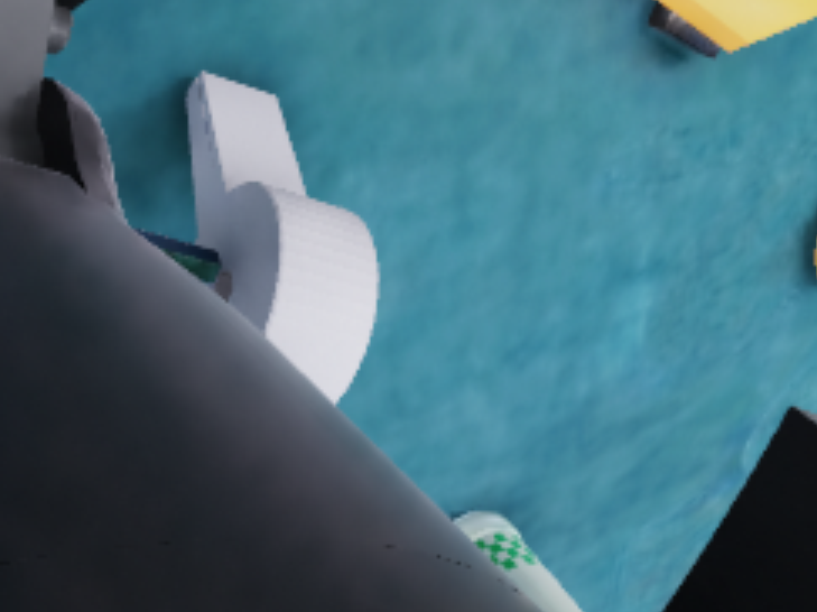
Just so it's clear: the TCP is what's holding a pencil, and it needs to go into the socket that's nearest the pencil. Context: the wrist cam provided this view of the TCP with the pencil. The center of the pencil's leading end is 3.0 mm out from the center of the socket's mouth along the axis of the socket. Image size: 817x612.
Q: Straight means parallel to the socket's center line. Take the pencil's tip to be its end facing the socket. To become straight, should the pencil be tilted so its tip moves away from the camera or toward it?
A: It should be tilted so its tip moves toward the camera.
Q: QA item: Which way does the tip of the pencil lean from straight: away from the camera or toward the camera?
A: The tip leans 9° away from the camera.
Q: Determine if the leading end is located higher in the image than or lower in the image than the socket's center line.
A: Higher
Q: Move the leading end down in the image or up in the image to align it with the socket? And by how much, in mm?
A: Down, 4.7 mm
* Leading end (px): (211, 268)
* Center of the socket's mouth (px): (222, 292)
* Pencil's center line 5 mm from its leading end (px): (193, 263)
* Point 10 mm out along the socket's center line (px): (182, 282)
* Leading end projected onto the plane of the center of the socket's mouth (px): (222, 271)
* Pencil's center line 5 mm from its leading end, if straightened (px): (191, 263)
